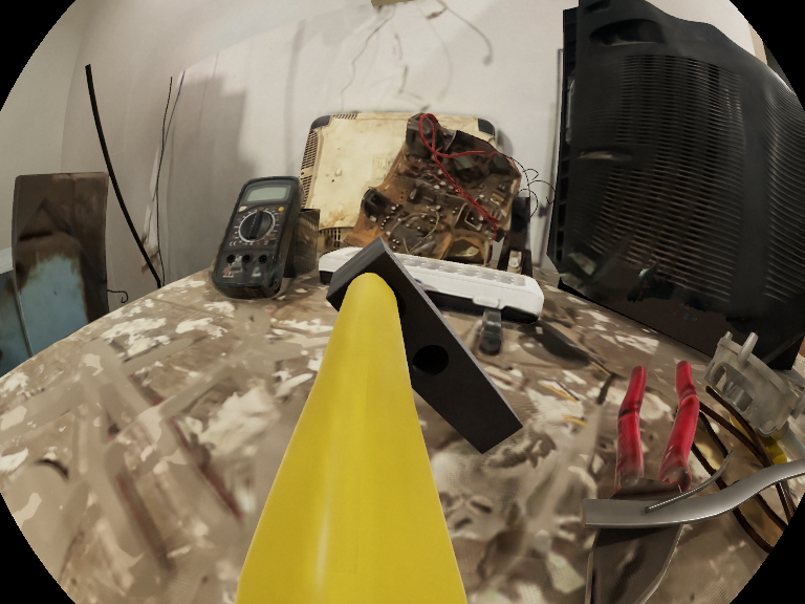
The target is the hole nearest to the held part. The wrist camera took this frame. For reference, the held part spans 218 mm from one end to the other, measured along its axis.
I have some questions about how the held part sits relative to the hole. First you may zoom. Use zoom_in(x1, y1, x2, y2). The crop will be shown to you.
zoom_in(260, 240, 460, 440)
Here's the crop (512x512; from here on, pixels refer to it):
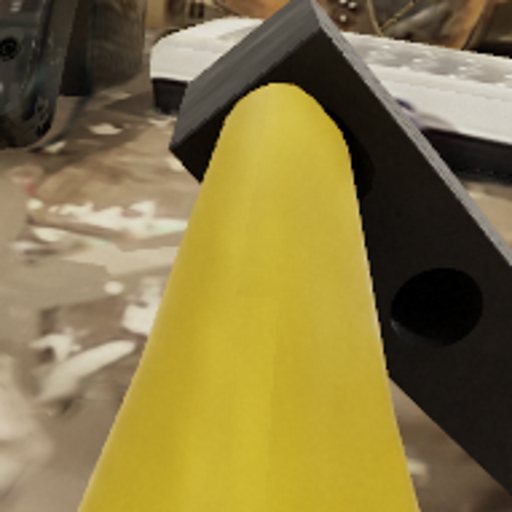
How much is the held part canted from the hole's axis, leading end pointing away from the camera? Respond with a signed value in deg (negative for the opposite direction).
-0.5
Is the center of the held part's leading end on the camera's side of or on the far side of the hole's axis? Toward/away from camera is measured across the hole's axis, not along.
Camera's side
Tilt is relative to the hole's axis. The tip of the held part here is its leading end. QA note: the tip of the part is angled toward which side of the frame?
Right
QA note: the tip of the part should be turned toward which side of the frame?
Left
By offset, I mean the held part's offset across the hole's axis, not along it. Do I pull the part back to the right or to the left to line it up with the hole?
right
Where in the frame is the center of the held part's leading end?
[286, 137]
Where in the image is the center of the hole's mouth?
[310, 165]
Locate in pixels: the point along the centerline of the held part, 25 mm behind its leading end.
[279, 234]
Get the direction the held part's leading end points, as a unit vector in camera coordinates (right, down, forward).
[-0.06, -0.38, 0.92]
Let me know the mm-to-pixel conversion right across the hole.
8.0
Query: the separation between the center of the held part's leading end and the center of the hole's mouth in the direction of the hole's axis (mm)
3
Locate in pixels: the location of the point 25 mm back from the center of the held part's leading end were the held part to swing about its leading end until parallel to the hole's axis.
[298, 230]
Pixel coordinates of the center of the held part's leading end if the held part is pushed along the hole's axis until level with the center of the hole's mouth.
[285, 130]
